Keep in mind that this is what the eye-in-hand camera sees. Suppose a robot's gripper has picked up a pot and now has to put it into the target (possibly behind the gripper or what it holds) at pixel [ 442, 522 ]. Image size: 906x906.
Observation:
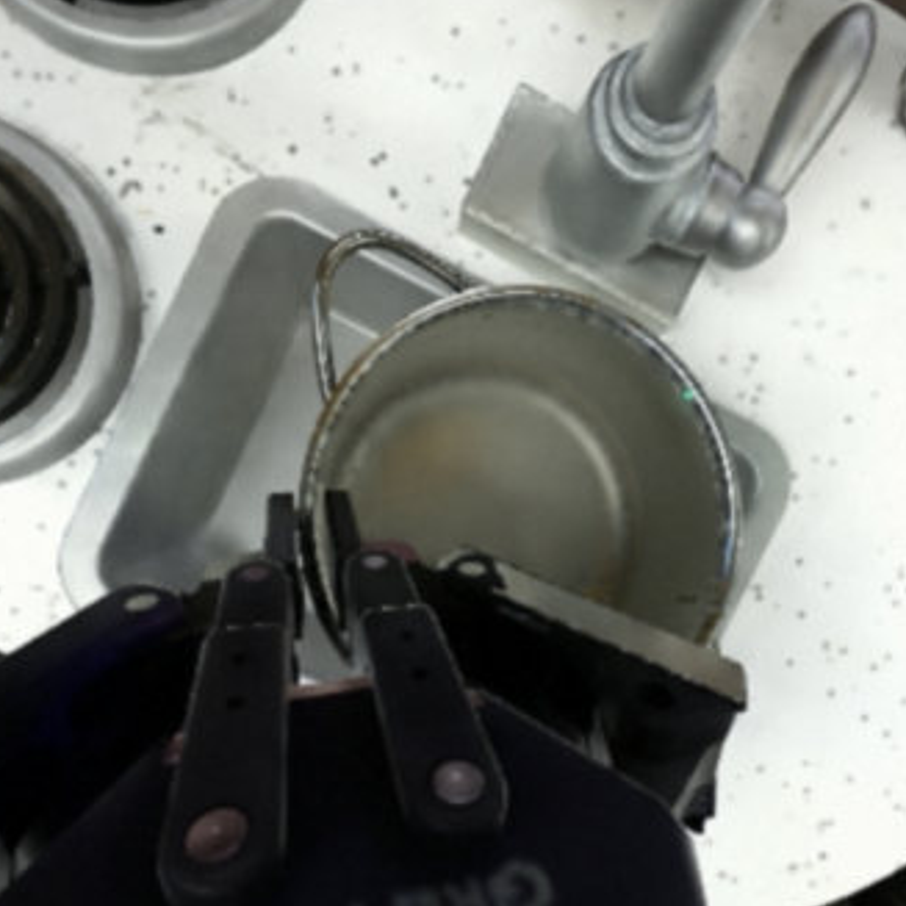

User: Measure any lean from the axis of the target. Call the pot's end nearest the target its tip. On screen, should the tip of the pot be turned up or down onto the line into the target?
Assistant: up
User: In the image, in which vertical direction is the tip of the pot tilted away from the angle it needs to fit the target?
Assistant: Down
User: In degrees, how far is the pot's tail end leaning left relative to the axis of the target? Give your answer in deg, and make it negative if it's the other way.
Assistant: -11
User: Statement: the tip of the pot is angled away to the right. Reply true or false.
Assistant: false
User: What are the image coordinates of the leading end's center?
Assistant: [481, 525]
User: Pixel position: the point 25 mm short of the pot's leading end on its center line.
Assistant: [502, 523]
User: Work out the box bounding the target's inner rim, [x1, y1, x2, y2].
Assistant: [87, 203, 770, 806]
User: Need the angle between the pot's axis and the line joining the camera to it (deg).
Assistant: 16 deg
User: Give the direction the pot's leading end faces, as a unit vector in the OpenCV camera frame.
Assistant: [-0.26, 0.00, 0.96]
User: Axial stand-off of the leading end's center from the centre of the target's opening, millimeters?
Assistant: Can't tell exactly when looking along the axis: about 6 to 30 mm. A look from the side would help.
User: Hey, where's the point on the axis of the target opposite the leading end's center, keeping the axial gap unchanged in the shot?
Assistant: [444, 524]
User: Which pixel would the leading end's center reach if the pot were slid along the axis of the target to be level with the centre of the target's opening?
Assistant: [478, 523]
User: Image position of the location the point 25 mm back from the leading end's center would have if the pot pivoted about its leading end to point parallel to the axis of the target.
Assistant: [488, 529]
